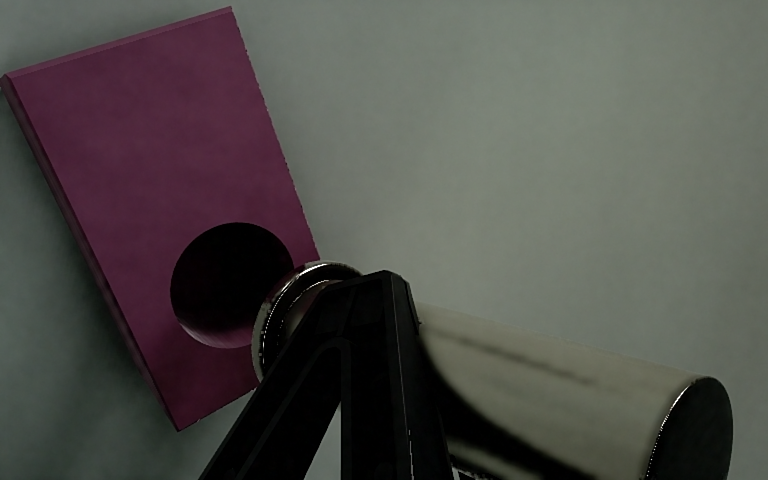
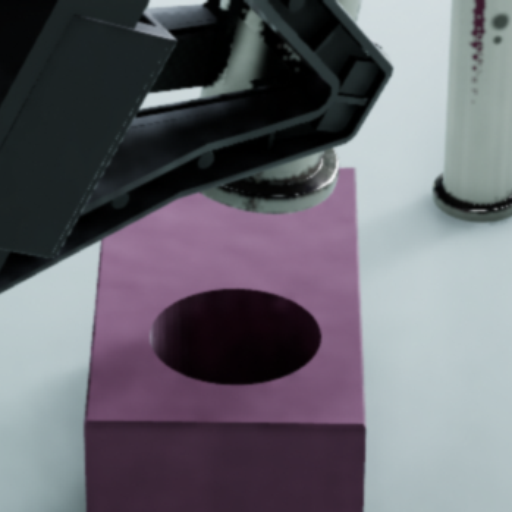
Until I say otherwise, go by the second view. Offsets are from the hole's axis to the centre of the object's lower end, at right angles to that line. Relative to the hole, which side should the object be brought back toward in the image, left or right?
Left

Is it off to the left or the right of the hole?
right

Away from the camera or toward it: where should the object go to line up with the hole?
Away from it

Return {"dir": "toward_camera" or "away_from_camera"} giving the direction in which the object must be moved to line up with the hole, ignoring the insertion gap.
{"dir": "away_from_camera"}

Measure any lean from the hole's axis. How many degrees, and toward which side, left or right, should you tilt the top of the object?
11 degrees, left

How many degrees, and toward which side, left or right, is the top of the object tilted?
11 degrees, right

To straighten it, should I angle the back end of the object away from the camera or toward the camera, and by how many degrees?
Away from the camera, 2 degrees
